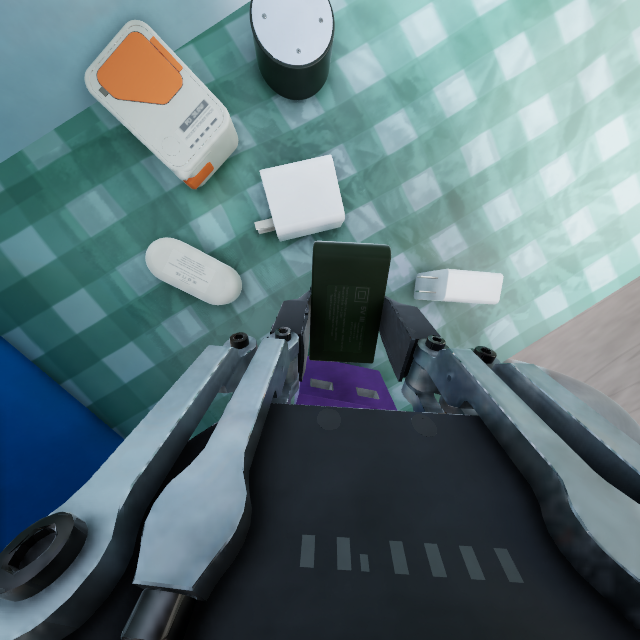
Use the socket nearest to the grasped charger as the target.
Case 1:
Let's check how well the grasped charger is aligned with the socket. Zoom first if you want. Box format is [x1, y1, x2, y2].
[260, 260, 400, 400]
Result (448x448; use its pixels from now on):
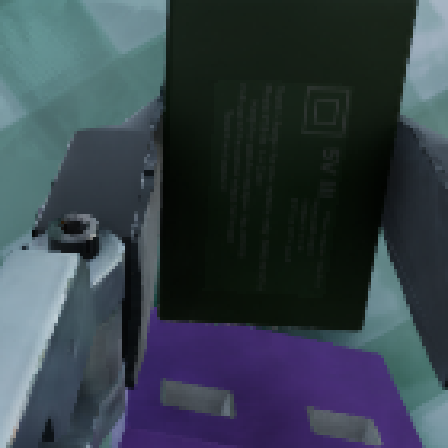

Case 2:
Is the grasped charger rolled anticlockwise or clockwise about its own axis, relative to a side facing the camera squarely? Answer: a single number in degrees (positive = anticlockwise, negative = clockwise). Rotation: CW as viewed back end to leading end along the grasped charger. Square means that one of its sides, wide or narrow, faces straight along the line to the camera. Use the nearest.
6

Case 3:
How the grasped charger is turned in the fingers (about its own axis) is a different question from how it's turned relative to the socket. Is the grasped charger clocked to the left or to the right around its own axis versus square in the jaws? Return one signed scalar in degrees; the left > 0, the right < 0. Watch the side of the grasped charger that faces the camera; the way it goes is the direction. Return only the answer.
-1

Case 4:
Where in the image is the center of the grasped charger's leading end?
(244, 320)

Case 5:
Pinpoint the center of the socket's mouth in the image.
(197, 398)

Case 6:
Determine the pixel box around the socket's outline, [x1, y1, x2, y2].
[165, 380, 231, 416]

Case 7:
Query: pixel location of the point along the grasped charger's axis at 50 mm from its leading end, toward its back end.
(264, 103)

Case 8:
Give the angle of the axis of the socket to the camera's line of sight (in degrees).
51°

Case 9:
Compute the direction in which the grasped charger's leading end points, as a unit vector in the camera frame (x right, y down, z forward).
[-0.05, 0.93, 0.37]

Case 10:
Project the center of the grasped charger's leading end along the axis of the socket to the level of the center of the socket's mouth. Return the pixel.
(215, 402)
